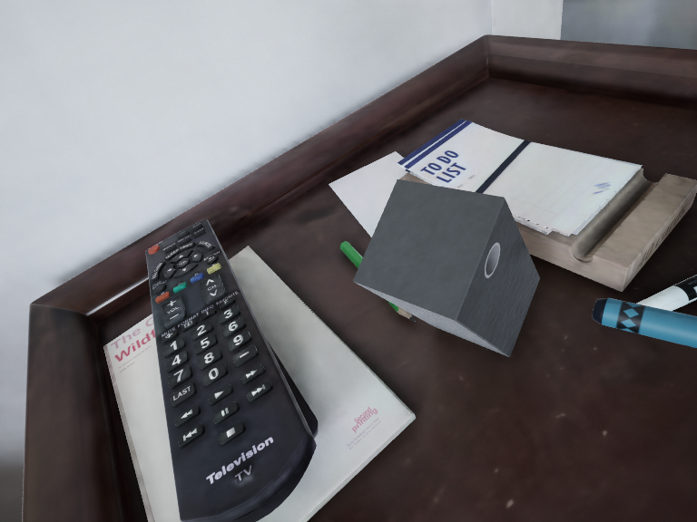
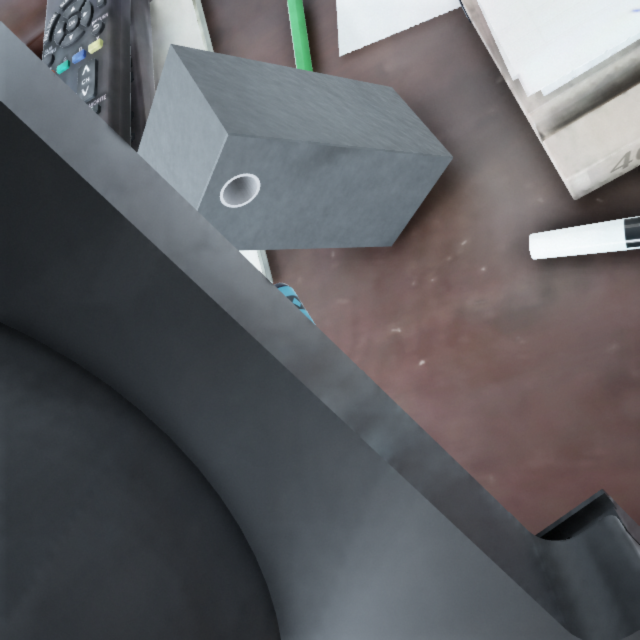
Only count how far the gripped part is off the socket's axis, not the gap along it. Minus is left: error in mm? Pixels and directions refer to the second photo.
-5.6 mm

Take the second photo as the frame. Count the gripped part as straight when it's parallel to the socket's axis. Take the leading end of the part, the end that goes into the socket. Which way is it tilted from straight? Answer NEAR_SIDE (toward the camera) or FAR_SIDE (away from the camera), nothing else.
FAR_SIDE

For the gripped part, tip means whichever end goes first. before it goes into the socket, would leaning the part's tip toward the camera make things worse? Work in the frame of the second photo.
no

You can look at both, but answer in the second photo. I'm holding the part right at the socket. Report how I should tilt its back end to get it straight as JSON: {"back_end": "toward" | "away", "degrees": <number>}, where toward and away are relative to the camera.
{"back_end": "away", "degrees": 5}

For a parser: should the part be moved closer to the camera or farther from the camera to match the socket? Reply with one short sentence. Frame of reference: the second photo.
It should be moved closer to the camera.

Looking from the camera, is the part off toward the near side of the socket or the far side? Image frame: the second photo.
Far side
